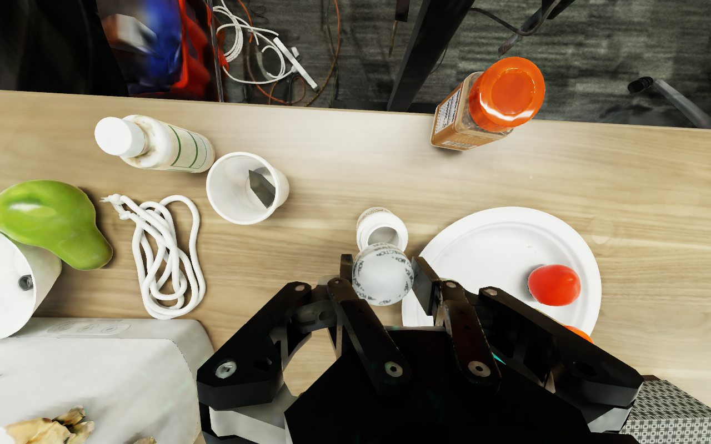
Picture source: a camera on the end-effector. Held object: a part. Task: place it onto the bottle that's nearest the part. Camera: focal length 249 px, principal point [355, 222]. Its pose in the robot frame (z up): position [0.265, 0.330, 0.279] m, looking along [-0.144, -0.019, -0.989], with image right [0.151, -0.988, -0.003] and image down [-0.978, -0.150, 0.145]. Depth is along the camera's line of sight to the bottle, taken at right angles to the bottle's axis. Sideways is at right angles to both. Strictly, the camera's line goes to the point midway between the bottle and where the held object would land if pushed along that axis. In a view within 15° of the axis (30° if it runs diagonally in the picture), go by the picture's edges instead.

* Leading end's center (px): [380, 268]
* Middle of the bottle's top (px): [384, 243]
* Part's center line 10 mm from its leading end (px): [382, 274]
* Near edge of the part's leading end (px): [370, 243]
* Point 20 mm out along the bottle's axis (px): [388, 250]
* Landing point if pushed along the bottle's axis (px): [376, 255]
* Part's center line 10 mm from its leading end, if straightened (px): [381, 273]
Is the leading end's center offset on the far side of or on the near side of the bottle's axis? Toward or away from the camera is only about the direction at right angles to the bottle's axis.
Far side
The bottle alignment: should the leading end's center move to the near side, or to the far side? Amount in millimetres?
6.9 mm to the near side
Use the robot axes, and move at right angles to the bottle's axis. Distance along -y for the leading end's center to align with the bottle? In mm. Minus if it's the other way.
5.2
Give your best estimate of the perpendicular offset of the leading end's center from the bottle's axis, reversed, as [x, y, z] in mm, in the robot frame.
[10.9, -5.2, 0.0]
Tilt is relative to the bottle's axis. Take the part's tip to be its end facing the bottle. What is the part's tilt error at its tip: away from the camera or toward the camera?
The tip is off by 8° toward the camera.
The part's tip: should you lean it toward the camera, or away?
away
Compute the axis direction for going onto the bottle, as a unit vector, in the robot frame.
[0.00, 0.00, -1.00]
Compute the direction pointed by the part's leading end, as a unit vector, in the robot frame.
[0.11, 0.09, -0.99]
